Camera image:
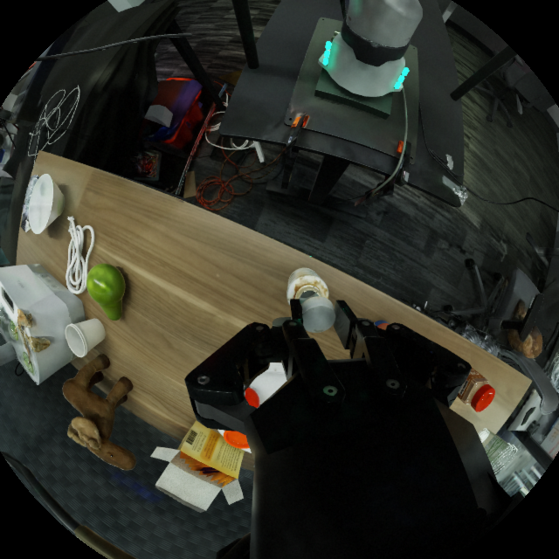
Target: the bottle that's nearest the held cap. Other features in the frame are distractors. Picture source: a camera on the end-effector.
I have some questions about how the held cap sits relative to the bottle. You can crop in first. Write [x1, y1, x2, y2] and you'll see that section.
[290, 260, 390, 360]
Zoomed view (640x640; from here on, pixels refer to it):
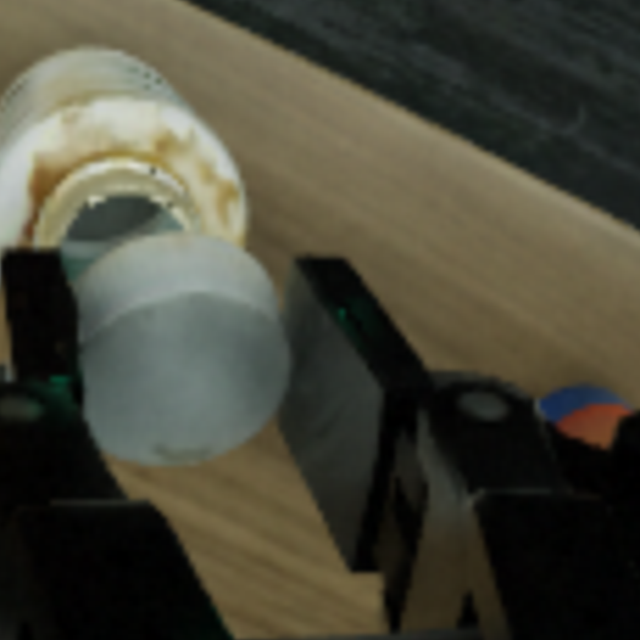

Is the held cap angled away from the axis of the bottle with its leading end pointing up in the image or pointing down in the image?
up

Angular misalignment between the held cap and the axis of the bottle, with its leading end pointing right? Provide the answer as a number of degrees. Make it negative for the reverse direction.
-4
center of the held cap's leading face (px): (167, 323)
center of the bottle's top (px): (125, 261)
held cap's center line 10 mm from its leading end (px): (179, 377)
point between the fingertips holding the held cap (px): (165, 325)
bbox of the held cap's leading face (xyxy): [55, 229, 276, 407]
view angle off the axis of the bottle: 15°
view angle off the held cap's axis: 40°

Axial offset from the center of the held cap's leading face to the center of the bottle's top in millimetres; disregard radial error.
Hard to tell from nearly end-on: probably 19 to 40 mm. A side view would settle it.
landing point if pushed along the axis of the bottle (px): (145, 257)
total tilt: 22°
